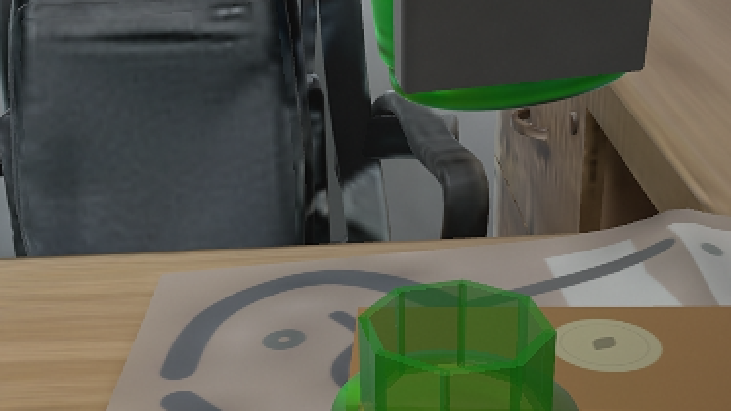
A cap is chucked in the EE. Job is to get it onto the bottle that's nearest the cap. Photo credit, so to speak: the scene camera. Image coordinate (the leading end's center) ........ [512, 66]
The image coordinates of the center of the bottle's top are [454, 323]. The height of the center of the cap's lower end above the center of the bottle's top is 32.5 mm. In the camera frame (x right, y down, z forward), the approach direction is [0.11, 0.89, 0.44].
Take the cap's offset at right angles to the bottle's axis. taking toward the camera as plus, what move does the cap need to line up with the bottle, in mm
+4.2 mm
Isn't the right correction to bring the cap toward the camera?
Yes
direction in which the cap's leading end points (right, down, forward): [0.22, 0.88, 0.43]
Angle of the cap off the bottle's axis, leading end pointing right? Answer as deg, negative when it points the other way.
6
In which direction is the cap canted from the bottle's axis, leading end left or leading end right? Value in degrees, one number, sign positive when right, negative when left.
6
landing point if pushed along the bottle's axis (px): [504, 309]
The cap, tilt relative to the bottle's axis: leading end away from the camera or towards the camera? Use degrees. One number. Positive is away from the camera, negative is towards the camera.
2
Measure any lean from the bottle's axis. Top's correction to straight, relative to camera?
2° away from the camera.
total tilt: 6°
